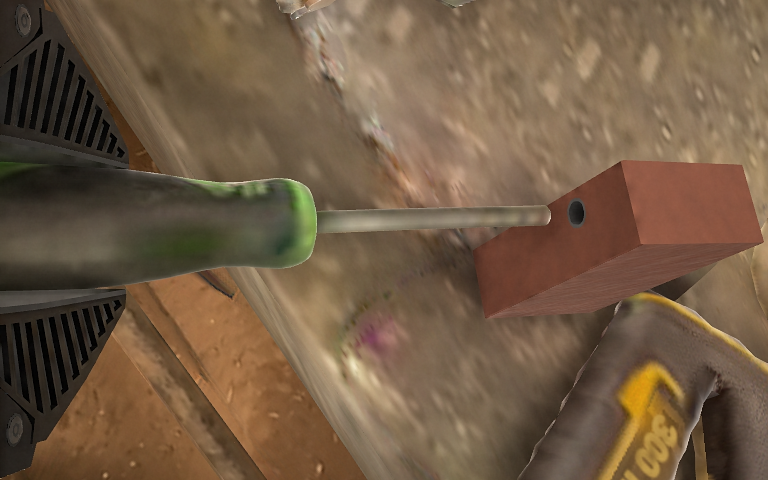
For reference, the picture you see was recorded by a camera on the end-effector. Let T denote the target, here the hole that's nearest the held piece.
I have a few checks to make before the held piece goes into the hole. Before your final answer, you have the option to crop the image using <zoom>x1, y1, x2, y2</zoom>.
<zoom>450, 120, 630, 300</zoom>
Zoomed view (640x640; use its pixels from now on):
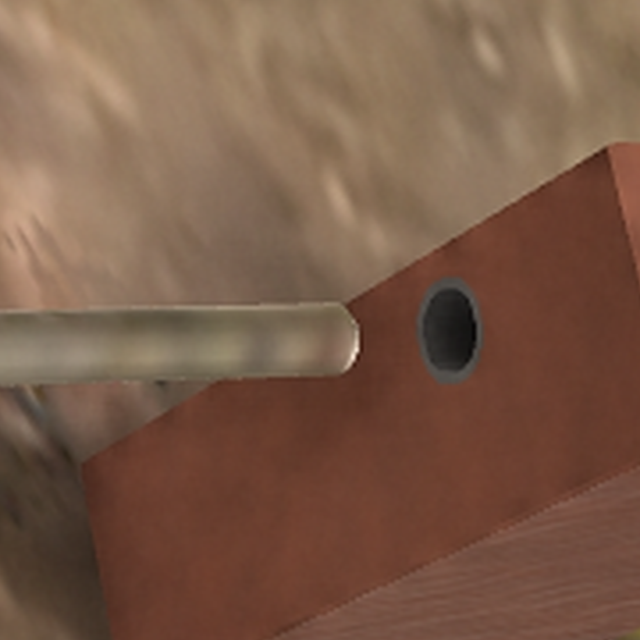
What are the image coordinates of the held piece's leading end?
(344, 339)
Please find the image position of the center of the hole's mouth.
(449, 330)
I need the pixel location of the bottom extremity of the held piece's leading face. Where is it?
(344, 375)
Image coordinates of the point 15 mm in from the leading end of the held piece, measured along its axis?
(176, 339)
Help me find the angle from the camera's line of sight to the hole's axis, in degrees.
51
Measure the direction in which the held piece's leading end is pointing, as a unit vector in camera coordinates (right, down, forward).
[0.92, -0.01, 0.39]
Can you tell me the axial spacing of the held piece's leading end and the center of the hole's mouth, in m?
0.0053
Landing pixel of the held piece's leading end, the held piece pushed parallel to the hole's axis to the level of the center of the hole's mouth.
(399, 339)
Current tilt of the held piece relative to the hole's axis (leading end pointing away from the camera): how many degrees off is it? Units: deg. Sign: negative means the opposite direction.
-4
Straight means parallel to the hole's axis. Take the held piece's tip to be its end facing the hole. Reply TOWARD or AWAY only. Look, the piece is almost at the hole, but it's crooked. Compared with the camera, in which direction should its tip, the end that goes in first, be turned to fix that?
AWAY
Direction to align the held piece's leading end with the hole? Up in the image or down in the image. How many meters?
0.0007 m up
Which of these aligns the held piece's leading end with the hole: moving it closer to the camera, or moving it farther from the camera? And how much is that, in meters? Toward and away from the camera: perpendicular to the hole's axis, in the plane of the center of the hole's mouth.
0.0061 m closer
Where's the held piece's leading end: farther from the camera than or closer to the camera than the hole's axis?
farther
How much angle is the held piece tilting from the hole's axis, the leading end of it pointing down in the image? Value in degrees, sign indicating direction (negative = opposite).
0
